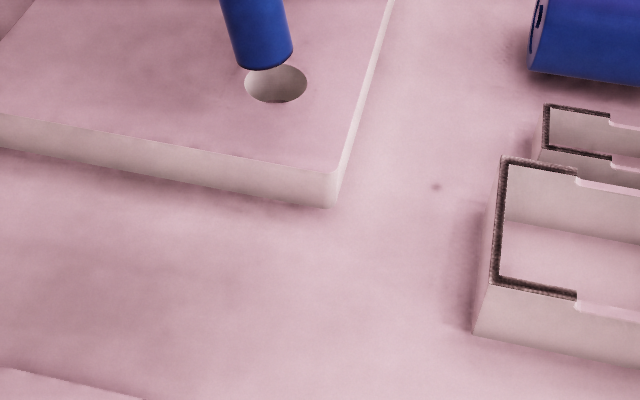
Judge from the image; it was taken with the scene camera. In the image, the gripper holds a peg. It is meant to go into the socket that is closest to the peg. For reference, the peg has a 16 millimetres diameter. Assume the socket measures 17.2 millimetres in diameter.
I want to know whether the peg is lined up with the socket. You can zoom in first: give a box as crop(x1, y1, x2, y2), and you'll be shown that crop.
crop(180, 0, 330, 150)
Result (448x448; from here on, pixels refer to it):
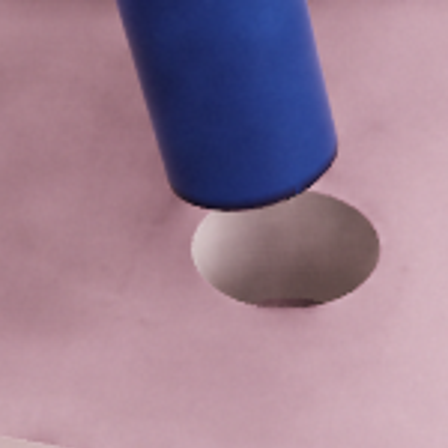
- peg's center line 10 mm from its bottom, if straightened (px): (251, 70)

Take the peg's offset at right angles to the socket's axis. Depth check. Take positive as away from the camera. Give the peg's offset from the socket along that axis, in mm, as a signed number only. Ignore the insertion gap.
+2.5

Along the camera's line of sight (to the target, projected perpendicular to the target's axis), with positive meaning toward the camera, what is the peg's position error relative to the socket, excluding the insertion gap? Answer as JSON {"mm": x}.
{"mm": -2.5}
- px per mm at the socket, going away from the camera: 6.9
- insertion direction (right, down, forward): [-0.03, 0.67, 0.74]
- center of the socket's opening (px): (286, 246)

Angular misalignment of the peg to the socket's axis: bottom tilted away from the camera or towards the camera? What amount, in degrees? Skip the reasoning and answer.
towards, 4°

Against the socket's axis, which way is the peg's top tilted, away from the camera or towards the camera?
away

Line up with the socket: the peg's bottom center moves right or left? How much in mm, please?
right, 2.8 mm

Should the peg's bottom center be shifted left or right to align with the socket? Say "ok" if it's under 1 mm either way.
right
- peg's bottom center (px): (253, 162)
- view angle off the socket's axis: 51°
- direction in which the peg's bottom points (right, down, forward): [0.16, 0.70, 0.70]

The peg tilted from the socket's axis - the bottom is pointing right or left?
right
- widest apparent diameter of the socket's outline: 185 px
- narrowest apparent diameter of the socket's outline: 119 px
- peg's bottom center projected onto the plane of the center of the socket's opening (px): (255, 229)
